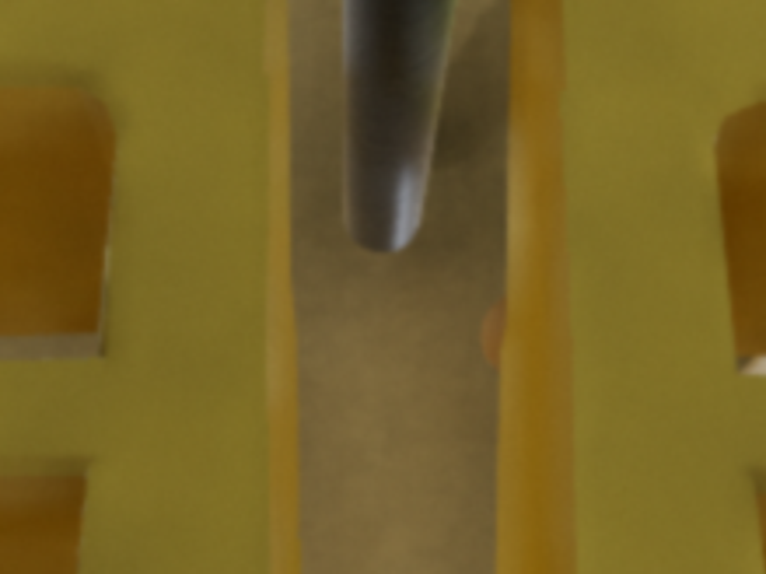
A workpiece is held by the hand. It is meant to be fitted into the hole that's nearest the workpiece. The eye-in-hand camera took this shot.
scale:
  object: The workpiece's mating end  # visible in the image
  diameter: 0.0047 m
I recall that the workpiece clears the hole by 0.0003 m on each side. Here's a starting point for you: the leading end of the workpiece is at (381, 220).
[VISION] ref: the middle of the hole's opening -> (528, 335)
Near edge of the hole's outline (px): (545, 380)
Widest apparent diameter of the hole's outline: 97 px
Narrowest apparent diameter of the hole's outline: 94 px
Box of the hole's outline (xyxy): [481, 288, 576, 383]
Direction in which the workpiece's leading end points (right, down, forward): [-0.03, 0.41, 0.91]
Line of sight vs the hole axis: 16°
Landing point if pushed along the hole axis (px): (386, 232)
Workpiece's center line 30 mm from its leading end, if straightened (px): (299, 22)
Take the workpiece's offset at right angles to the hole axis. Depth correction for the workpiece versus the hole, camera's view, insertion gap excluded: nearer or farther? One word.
nearer
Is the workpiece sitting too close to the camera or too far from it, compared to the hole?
Too far
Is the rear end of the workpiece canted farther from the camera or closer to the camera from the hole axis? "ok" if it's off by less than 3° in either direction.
Closer
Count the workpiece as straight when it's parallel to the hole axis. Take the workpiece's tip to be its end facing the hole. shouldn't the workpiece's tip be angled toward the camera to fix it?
yes
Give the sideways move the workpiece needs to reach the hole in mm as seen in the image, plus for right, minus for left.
+5.7 mm
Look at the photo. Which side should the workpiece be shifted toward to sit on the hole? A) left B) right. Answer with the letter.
B
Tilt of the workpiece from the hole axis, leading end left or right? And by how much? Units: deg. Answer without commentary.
Left, 8°
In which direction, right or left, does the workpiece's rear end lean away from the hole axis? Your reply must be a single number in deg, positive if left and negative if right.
-8
